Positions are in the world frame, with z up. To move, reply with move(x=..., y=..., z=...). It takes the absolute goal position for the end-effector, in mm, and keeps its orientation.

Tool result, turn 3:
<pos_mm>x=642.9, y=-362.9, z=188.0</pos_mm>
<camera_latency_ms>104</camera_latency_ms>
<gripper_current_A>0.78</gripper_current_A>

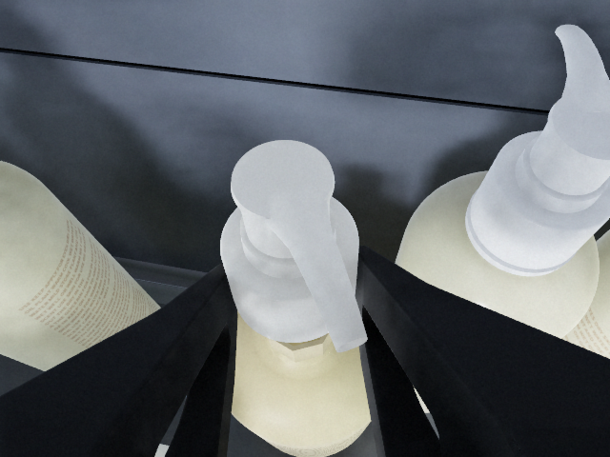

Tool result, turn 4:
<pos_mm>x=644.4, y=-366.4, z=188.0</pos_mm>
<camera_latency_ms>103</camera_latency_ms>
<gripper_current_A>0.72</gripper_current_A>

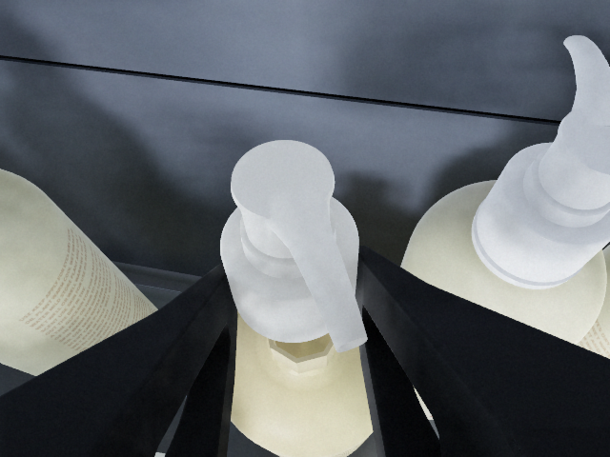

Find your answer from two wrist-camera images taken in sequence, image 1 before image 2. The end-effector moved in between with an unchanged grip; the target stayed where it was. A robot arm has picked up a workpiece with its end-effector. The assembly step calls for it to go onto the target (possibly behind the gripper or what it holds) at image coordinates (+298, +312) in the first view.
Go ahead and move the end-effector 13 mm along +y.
move(x=644.4, y=-353.4, z=188.0)
